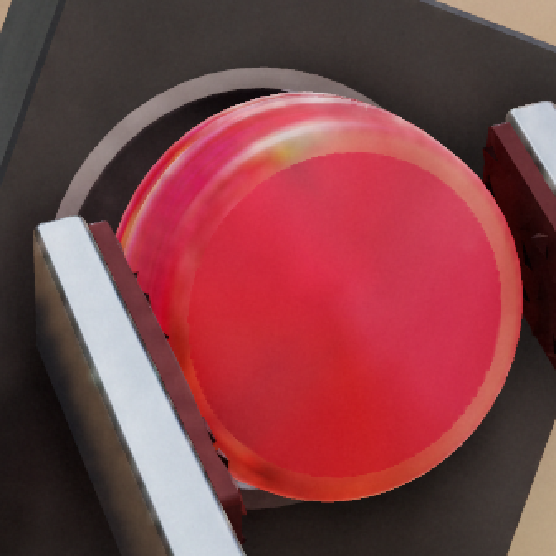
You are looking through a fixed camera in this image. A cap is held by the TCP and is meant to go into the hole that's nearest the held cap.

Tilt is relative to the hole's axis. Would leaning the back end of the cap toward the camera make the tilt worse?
No
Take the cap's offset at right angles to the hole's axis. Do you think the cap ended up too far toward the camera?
No
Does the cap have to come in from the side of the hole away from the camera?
Yes
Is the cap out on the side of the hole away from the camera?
Yes
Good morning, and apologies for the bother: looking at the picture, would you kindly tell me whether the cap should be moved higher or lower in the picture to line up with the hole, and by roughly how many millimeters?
Lower, by 1.6 mm
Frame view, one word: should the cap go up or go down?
down
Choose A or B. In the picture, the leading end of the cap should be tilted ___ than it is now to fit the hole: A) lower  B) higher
A
